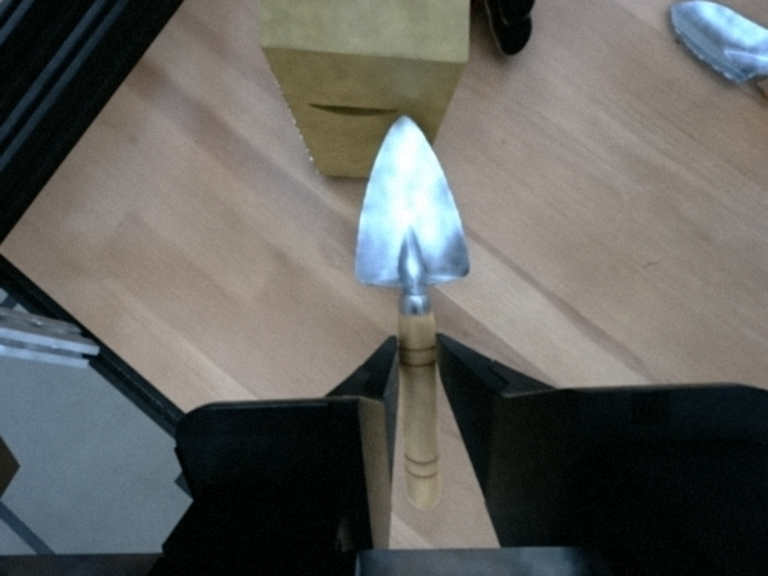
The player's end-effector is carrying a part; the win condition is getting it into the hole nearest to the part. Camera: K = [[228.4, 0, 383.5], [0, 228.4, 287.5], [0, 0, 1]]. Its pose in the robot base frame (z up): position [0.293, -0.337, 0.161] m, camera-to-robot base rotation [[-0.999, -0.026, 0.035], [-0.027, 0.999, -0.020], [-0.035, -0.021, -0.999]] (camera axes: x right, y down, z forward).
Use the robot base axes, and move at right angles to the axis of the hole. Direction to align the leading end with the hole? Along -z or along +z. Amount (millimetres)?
-z, 1.7 mm
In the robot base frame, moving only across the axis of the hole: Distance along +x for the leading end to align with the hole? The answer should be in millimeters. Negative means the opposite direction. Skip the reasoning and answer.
+22.0
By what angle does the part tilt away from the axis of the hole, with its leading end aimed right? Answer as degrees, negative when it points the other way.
-5
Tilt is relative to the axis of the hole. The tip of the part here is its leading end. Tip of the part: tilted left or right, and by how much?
Left by 5°
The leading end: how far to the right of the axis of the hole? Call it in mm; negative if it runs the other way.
+21.8
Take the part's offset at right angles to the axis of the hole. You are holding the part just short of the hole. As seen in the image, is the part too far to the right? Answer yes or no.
Yes
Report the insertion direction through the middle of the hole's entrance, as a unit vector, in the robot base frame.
[0.00, -1.00, 0.00]
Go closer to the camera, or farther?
Farther.
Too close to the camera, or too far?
Too close.
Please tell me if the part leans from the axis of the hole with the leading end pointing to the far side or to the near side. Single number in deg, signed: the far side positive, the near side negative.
-5
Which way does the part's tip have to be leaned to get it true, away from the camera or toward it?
Away
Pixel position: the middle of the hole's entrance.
x=354, y=111
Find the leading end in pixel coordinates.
x=403, y=115
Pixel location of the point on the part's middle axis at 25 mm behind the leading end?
x=406, y=175
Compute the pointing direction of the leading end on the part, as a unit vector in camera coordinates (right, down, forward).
[-0.06, -1.00, -0.07]
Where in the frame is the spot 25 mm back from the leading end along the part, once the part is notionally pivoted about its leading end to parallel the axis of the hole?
x=402, y=172
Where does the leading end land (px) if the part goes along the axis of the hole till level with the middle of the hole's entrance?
x=403, y=108
